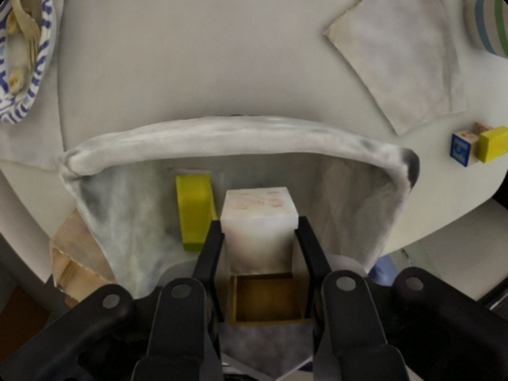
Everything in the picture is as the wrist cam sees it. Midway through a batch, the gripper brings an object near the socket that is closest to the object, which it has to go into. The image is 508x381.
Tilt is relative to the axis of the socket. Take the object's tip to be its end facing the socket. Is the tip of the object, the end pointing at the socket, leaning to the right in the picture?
Yes

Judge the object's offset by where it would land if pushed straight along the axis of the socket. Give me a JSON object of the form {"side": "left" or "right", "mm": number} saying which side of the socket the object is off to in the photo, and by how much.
{"side": "left", "mm": 5.6}

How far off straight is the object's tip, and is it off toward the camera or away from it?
10.5°, toward the camera

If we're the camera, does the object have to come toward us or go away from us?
toward us

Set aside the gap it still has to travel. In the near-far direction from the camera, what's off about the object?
It's too far from the camera.

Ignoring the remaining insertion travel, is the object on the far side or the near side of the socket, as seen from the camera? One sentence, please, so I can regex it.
It is on the far side.
